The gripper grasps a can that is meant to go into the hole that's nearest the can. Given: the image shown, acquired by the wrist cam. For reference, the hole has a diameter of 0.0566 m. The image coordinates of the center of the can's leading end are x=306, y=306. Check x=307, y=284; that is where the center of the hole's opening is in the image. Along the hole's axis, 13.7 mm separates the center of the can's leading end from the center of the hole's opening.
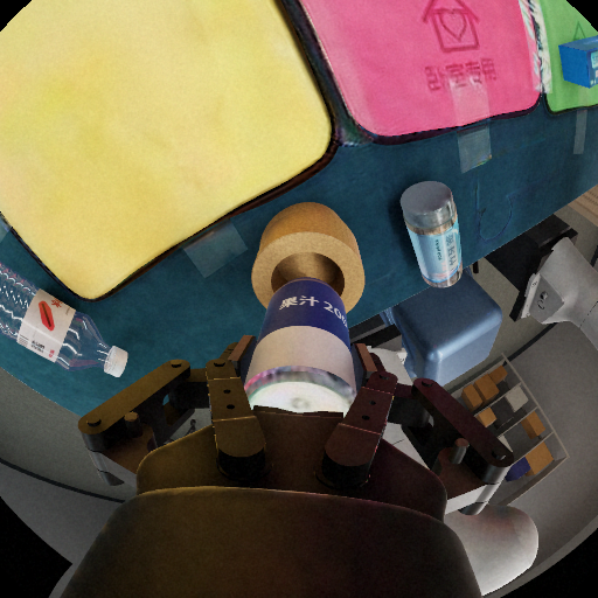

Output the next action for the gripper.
Swing the can's back end 10.1 degrees further from the camera, pivoting on its leading end. Move the can 11.0 mm nearer to the camera. Then slide it straight in.
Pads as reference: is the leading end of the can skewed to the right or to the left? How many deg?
Left, 0.1 degrees
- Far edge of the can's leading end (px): x=305, y=333
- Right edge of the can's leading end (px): x=339, y=308
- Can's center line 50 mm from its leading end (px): x=303, y=349
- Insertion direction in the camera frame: [0.06, -0.63, 0.77]
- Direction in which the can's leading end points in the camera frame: [0.06, -0.48, 0.87]
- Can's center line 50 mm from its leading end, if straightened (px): x=303, y=359
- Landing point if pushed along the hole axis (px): x=307, y=295
